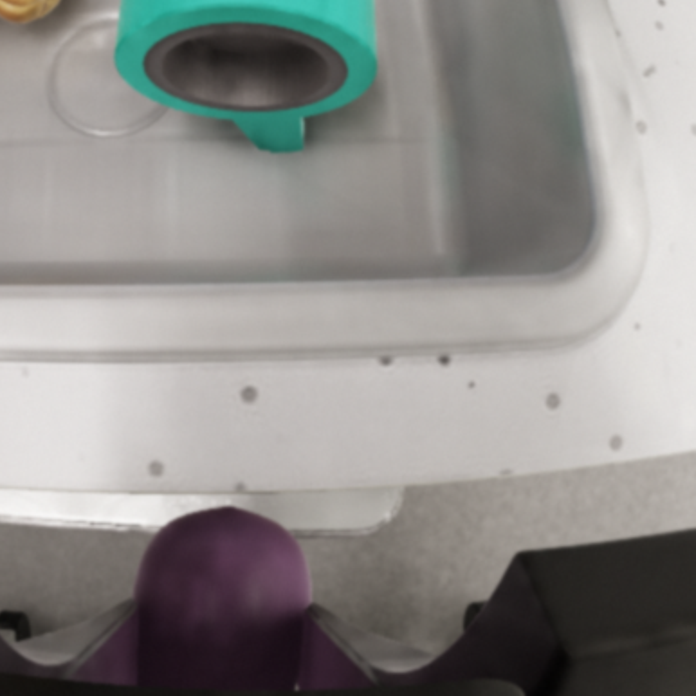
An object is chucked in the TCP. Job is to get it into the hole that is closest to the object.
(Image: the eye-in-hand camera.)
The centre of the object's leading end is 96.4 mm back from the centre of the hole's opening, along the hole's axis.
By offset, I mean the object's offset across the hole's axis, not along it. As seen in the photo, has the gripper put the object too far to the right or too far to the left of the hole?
It has put it too far to the right.

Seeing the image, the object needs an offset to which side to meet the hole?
The left

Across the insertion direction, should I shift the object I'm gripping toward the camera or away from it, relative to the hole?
I should shift it toward the camera.
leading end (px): [230, 505]
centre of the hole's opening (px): [245, 72]
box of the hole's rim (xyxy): [160, 32, 330, 105]
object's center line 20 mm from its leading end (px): [222, 596]
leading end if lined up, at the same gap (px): [221, 506]
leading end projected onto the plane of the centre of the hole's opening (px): [253, 76]
